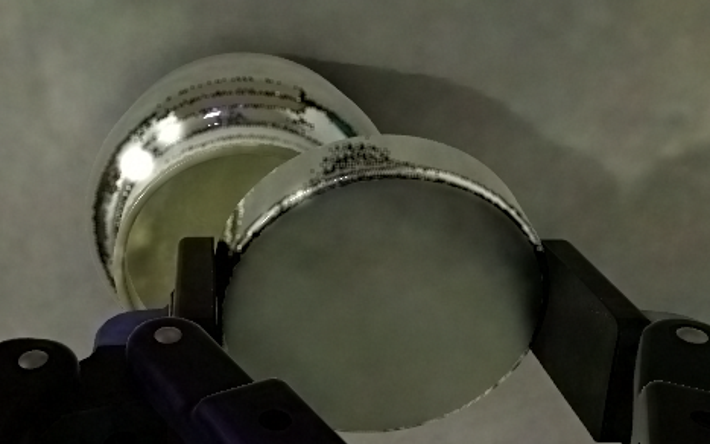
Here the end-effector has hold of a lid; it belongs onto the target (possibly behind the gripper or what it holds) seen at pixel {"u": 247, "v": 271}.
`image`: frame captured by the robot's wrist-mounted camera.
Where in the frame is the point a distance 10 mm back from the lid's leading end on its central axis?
(378, 305)
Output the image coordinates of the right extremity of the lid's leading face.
(528, 246)
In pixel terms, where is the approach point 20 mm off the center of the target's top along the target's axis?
(250, 318)
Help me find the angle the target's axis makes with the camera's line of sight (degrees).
29
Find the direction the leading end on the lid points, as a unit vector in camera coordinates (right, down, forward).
[-0.02, -0.50, 0.87]
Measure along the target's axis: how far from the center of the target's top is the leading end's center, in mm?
20 mm
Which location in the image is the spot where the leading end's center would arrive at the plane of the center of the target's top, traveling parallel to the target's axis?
(355, 231)
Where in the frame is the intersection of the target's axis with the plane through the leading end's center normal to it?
(250, 317)
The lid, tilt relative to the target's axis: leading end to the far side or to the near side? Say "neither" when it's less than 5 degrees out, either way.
near side
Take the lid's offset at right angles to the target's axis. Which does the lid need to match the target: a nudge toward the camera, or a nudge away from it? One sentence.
It needs a nudge away from the camera.
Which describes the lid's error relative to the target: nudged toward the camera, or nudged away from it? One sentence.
It's nudged toward the camera.
